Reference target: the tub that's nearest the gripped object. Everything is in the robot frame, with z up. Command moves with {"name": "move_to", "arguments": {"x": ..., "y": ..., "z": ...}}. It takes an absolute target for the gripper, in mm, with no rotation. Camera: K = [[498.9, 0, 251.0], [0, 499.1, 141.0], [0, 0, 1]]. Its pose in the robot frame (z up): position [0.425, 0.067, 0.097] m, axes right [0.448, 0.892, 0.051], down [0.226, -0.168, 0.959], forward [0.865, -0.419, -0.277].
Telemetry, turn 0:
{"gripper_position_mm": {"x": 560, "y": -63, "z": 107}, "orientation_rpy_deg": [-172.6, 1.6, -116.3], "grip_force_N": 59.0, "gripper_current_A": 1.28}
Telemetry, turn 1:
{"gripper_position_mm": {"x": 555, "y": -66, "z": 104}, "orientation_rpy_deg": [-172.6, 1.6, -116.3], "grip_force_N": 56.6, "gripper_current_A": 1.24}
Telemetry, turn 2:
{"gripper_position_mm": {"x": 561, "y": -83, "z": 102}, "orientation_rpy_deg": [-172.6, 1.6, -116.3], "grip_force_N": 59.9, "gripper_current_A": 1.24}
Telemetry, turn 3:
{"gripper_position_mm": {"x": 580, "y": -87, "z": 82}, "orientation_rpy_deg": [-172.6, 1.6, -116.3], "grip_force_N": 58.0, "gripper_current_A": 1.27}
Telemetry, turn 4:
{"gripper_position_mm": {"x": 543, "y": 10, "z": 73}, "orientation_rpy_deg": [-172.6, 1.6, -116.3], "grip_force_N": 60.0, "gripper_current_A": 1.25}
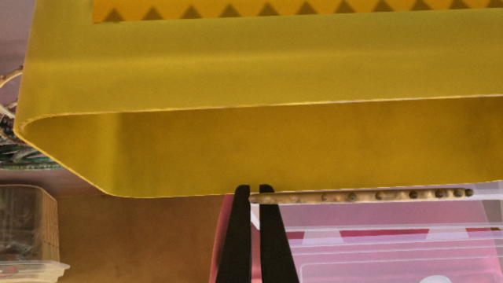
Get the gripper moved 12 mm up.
{"name": "move_to", "arguments": {"x": 543, "y": 10, "z": 85}}
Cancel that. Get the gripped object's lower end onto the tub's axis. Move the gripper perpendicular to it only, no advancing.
{"name": "move_to", "arguments": {"x": 529, "y": 10, "z": 73}}
